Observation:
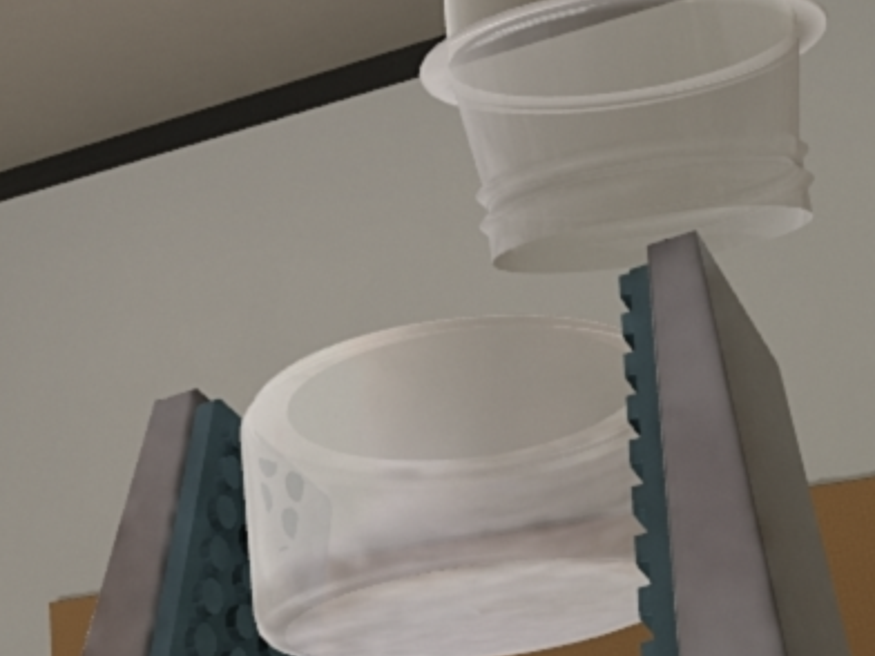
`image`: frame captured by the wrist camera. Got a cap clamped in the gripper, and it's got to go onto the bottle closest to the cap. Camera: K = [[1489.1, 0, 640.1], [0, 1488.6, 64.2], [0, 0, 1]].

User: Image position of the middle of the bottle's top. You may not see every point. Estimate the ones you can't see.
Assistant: (648, 211)
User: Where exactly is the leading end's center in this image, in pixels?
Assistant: (467, 400)
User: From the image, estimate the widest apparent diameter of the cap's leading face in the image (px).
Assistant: 443
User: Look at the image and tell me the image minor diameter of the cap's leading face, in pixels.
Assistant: 159
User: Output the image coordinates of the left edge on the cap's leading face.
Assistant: (246, 430)
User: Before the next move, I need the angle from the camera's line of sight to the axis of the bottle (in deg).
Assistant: 80
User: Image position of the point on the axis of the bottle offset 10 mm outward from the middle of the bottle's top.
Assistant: (664, 311)
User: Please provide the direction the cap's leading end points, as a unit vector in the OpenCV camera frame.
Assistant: [-0.14, -0.83, 0.53]
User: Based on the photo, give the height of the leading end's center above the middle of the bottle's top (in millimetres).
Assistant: 15.5
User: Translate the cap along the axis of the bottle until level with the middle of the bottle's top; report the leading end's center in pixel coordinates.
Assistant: (448, 243)
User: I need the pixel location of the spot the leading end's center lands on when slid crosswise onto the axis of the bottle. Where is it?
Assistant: (673, 367)
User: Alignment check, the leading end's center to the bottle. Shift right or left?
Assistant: right
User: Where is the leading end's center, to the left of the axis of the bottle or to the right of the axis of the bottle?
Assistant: left
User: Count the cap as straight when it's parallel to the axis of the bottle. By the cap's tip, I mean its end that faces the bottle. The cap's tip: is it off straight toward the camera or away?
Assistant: Away, by 17°.
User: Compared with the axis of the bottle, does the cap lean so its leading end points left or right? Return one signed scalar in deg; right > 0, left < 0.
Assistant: 1
